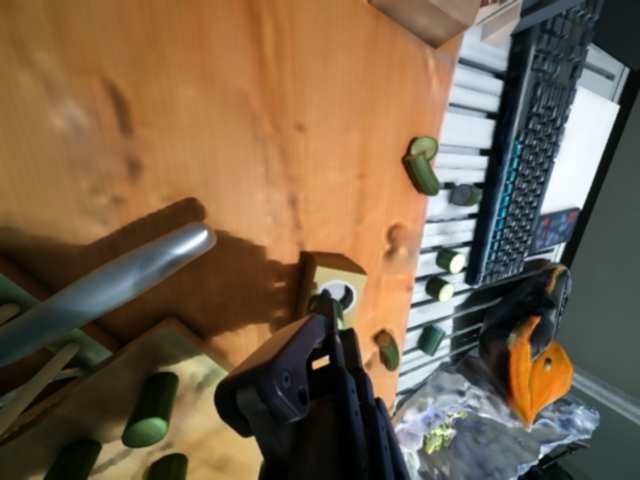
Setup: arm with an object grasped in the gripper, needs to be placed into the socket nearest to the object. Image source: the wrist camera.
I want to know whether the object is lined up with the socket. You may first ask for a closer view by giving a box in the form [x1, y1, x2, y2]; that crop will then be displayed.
[290, 250, 390, 350]
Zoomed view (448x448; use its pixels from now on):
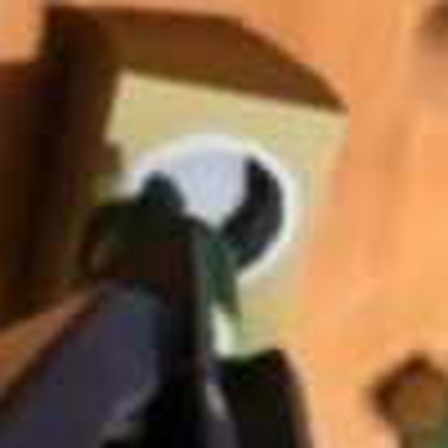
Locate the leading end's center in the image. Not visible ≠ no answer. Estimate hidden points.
(164, 270)
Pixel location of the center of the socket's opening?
(208, 215)
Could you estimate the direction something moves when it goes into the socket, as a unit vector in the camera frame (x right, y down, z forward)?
[-0.08, -0.26, 0.96]
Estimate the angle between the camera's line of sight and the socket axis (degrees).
32
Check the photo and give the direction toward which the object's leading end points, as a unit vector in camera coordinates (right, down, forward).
[0.06, -0.32, 0.94]
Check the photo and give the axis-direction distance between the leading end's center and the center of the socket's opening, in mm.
4
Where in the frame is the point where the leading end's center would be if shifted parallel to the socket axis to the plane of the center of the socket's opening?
(162, 260)
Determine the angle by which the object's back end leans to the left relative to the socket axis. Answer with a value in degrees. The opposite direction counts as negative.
9
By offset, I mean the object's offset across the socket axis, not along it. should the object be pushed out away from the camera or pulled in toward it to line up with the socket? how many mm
pulled in toward the camera, 8 mm
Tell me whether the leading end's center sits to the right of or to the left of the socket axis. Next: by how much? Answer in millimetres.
12 mm left
